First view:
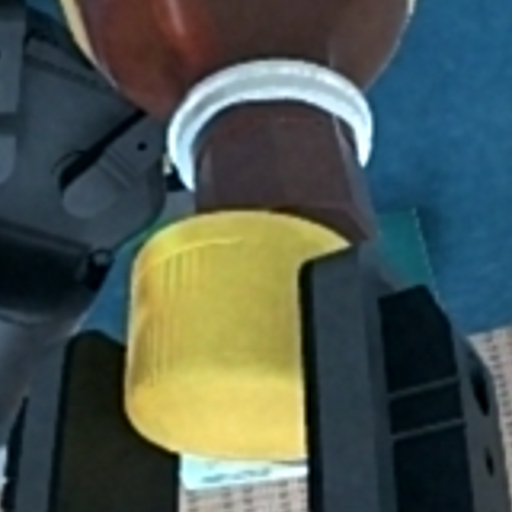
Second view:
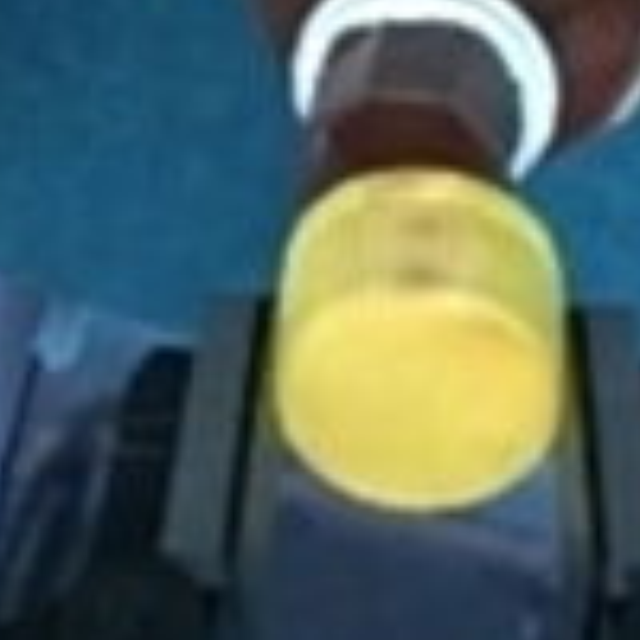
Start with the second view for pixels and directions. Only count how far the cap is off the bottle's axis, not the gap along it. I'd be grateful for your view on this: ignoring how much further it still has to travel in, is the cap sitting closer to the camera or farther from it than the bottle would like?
farther
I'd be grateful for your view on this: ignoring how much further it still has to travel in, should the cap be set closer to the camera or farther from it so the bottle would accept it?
closer
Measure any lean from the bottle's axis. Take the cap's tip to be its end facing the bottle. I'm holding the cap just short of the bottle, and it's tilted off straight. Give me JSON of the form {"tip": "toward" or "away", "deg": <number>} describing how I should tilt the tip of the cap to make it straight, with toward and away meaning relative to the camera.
{"tip": "away", "deg": 4}
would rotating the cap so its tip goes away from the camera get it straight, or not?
yes
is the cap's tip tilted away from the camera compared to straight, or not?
no
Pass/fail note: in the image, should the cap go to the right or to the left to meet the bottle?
To the left
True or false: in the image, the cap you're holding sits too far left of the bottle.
False
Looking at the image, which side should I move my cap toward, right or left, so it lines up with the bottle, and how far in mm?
Left, 3.4 mm
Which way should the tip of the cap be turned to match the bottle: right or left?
Right
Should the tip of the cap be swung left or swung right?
It should be swung right.
